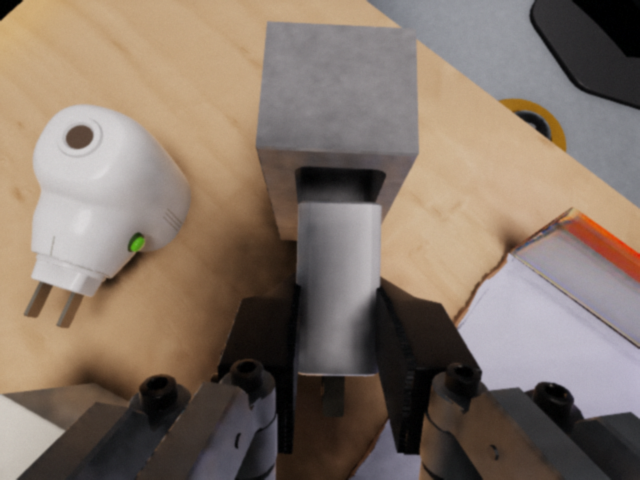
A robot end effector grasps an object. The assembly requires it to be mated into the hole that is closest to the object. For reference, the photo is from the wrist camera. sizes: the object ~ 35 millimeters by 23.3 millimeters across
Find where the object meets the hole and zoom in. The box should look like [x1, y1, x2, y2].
[170, 90, 560, 480]
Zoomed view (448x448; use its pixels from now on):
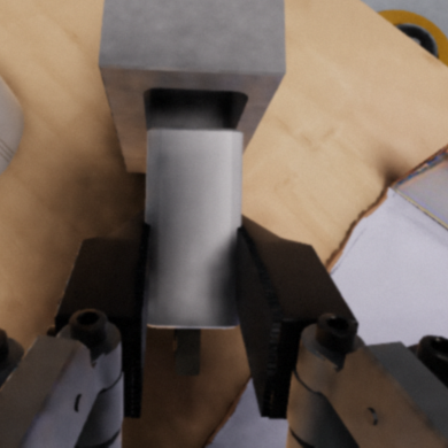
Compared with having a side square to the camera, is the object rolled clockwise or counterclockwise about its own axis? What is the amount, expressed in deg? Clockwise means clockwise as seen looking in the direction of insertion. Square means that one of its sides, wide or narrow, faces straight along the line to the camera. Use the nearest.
Clockwise, 4 degrees
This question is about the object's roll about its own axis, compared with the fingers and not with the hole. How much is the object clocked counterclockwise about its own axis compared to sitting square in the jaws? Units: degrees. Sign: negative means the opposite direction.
-1
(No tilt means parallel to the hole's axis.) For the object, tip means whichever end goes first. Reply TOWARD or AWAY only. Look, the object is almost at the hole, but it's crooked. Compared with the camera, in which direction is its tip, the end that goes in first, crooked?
TOWARD
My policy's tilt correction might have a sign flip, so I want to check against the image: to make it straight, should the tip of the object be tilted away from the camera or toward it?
The tip should be tilted away from the camera.
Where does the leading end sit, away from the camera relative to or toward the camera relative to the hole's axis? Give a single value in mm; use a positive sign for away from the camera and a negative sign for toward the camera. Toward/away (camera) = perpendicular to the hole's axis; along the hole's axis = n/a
+1.0
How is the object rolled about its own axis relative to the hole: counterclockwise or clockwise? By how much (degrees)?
Clockwise, 1 degree
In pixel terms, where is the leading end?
(191, 135)
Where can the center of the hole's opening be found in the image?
(192, 119)
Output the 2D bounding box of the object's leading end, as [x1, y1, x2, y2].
[147, 124, 245, 142]
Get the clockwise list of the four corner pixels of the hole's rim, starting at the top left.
(142, 87), (251, 92), (229, 143), (147, 140)
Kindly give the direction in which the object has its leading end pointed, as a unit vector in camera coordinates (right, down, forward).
[0.02, -1.00, 0.04]
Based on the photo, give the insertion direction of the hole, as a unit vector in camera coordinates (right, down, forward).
[0.04, -0.96, 0.27]
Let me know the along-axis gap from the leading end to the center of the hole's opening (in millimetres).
4.2 mm
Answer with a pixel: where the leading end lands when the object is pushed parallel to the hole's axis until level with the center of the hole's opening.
(191, 120)
